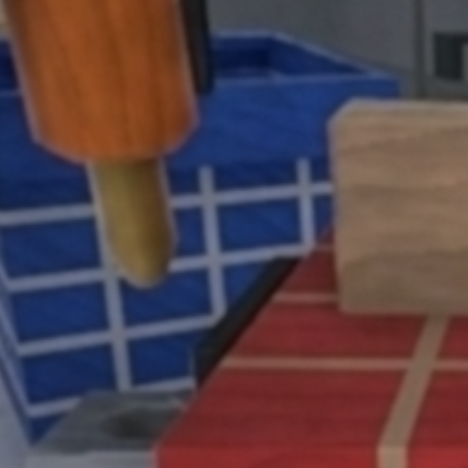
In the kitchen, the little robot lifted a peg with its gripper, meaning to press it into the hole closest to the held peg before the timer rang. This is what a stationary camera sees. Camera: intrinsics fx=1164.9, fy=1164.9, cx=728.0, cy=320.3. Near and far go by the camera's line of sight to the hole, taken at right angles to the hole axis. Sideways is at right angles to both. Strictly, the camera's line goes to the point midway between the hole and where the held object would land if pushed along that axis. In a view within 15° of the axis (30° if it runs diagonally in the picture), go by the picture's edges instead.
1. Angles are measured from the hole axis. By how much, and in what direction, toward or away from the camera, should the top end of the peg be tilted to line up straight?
8° away from the camera
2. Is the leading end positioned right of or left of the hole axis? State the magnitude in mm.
right, 1.7 mm
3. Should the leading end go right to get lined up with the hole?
no
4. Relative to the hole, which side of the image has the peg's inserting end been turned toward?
Right
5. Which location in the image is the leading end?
(149, 281)
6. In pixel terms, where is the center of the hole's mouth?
(147, 420)
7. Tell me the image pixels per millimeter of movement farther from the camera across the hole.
3.8
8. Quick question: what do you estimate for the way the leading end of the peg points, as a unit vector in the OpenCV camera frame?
[-0.06, 0.87, 0.48]
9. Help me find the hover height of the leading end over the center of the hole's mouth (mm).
15.4 mm
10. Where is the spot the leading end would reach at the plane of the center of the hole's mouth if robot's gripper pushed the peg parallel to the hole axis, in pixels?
(165, 419)
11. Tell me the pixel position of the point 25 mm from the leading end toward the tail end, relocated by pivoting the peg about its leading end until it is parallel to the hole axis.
(119, 28)
